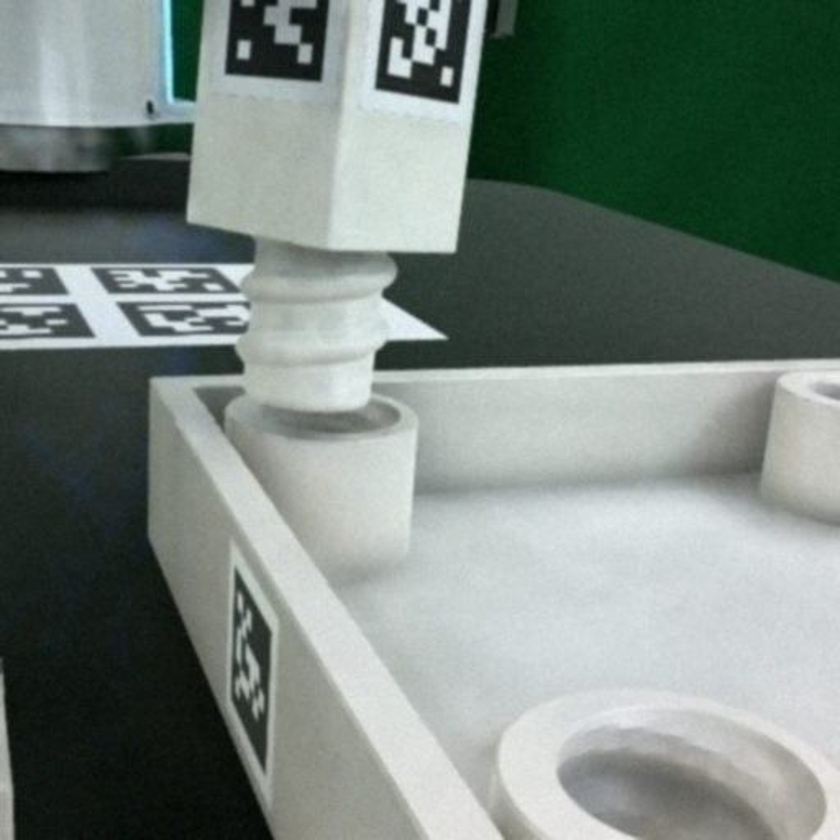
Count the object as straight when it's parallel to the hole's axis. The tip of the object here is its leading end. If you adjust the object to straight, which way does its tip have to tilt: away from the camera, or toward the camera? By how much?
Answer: Away from the camera, 4.7 degrees
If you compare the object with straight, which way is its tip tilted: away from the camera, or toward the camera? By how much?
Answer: Toward the camera, 4.7 degrees
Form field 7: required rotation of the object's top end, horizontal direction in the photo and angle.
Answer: Left, 3.1°
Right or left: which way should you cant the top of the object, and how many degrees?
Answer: Left, 3.1 degrees
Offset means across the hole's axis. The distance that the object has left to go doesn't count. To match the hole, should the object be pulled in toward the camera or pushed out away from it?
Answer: Pushed out
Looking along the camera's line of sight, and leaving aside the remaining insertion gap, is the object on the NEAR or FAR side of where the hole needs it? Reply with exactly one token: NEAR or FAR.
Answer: NEAR
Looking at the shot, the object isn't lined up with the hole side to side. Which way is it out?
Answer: Left
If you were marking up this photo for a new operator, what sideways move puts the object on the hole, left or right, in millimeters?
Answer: Right, 4.0 mm
